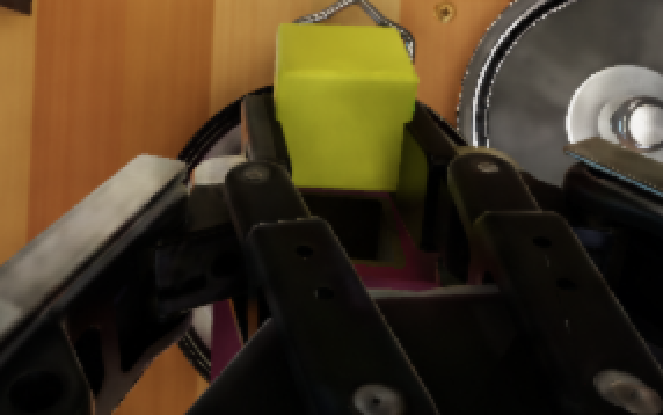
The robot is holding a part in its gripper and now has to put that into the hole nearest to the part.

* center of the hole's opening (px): x=320, y=223
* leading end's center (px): x=331, y=157
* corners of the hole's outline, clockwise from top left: x=258, y=191, x=381, y=200, x=395, y=262, x=248, y=250
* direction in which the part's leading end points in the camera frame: [-0.02, 0.89, 0.45]
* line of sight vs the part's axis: 59°
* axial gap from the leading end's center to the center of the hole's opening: 14.2 mm
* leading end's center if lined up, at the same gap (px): x=324, y=168
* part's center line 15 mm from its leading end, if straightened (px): x=335, y=98
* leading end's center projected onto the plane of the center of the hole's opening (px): x=327, y=210
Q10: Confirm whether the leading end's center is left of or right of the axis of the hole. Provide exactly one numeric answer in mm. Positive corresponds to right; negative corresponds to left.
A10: 1.5
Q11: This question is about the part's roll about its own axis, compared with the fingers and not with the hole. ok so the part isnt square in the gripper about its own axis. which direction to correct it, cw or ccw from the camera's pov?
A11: ccw
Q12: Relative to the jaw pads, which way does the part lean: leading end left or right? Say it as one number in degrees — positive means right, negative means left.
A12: -2
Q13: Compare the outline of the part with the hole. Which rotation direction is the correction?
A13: Clockwise
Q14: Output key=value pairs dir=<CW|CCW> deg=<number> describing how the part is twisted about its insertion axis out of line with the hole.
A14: dir=CCW deg=3
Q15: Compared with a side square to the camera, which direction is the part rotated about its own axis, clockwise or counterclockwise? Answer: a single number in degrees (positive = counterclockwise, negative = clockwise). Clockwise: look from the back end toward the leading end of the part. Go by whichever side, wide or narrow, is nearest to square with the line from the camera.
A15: 7
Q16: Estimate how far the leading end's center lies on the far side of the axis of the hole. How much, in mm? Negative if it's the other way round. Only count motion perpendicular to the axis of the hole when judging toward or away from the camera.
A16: 7.6
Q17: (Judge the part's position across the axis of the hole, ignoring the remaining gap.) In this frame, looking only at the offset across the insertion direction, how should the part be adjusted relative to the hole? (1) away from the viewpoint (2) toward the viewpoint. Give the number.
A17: 2
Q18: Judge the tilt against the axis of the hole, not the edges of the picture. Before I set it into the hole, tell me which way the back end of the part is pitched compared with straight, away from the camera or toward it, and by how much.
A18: Toward the camera by 10°
